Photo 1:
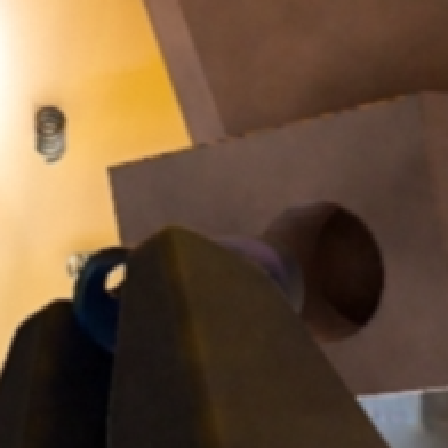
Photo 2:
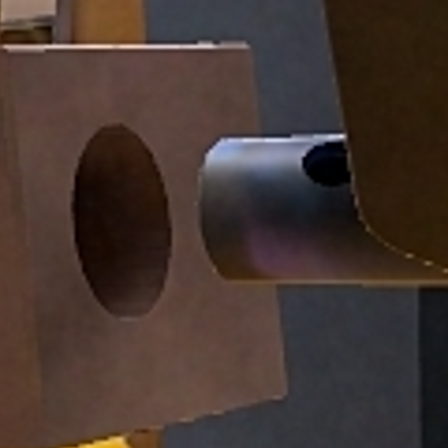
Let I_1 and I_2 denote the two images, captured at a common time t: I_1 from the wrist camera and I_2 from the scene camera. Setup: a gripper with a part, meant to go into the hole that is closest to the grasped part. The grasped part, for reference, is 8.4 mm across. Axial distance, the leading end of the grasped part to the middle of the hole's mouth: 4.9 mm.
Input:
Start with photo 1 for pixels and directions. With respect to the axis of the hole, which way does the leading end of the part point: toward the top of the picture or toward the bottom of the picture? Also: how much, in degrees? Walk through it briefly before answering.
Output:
Leading end at [262, 286]
10 mm back along its center line: [186, 297]
If it were straight, that would be at [196, 299]
The difference has a component of 3.7 px toward the top of the picture
At about 13.43 px/mm, that's 3.7 / 13.43 = 0.3 mm
Its back end leans asin(0.3 / 10) = 2° that way, so its leading end points toward the bottom of the picture
Final answer: Down, 2 degrees
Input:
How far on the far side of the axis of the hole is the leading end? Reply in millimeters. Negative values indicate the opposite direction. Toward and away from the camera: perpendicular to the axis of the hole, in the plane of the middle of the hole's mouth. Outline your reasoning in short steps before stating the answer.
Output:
Photo 1: leading end at [262, 286], hole at [317, 272]
Photo 2: leading end at [223, 211], hole at [123, 222]
Let g be the gap along the axis, d the offset away from photo 1's camera, and s the offset downward in photo 1
s ≈ 0.3 mm
In photo 1 it looks 4.5 mm out along the axis: 0.46 g + 0.89 d = 4.5
In photo 2 it looks 5.5 mm out along the axis: 0.89 g + 0.46 d - 0.03 s = 5.5
Solving: g = 4.9 mm, d = 2.5 mm
Final answer: 2.5
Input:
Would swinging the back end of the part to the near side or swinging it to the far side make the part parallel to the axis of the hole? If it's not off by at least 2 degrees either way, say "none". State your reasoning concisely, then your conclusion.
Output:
If it were straight, the part would be seen about 30° from end-on
It's seen about 35° from end-on
Its back end leans 35 - 30 = 5° to the far side, so its leading end points to the near side
Final answer: Near side
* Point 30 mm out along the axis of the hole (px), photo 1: [103, 312]
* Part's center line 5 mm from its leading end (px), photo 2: [312, 209]
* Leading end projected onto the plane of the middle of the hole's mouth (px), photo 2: [143, 214]
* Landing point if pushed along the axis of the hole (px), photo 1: [291, 280]
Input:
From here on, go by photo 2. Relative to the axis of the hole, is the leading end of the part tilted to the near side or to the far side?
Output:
Near side
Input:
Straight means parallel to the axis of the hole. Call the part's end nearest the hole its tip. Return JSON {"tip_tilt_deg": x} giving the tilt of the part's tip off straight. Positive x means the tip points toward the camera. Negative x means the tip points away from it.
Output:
{"tip_tilt_deg": 5}
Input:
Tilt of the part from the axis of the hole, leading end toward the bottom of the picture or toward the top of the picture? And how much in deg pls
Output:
Up, 1 degree
